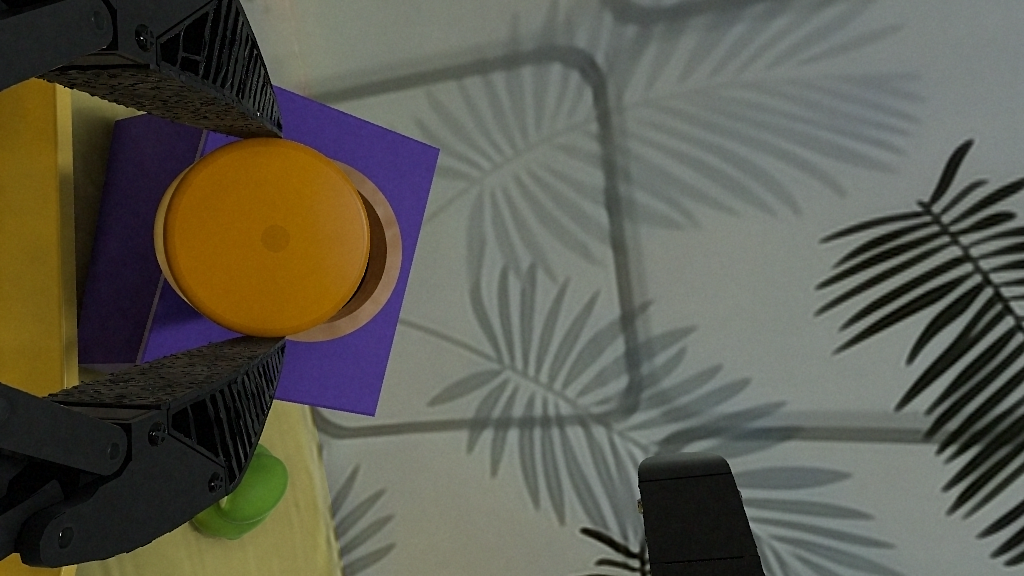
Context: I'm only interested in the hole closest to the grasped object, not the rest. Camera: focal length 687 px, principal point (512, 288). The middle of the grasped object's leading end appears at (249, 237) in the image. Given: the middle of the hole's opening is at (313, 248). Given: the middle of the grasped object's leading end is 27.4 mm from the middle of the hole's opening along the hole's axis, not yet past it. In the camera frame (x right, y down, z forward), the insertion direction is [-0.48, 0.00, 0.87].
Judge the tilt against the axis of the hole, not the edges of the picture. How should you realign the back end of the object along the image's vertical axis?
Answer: Tilt it up
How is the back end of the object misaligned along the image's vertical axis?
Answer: Tilted down
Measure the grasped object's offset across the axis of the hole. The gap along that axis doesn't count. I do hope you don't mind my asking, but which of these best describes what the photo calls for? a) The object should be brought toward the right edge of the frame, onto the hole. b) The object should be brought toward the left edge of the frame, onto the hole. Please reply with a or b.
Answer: a
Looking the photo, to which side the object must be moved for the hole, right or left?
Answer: Right
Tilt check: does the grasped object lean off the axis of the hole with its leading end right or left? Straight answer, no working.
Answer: left
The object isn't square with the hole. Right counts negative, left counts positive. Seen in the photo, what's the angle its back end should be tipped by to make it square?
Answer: 2°
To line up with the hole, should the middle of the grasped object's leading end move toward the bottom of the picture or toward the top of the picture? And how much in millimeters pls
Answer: down, 1.3 mm
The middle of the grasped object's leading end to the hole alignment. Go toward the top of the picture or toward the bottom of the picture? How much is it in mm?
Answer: down, 1.3 mm
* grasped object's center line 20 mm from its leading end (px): (262, 238)
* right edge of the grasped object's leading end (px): (333, 240)
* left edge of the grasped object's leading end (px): (153, 233)
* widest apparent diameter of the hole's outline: 157 px
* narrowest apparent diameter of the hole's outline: 151 px
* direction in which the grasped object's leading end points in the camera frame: [-0.52, -0.07, 0.85]
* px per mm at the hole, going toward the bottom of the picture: 2.7
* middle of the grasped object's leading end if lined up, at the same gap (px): (332, 244)
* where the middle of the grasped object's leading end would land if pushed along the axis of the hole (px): (237, 242)
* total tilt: 5°
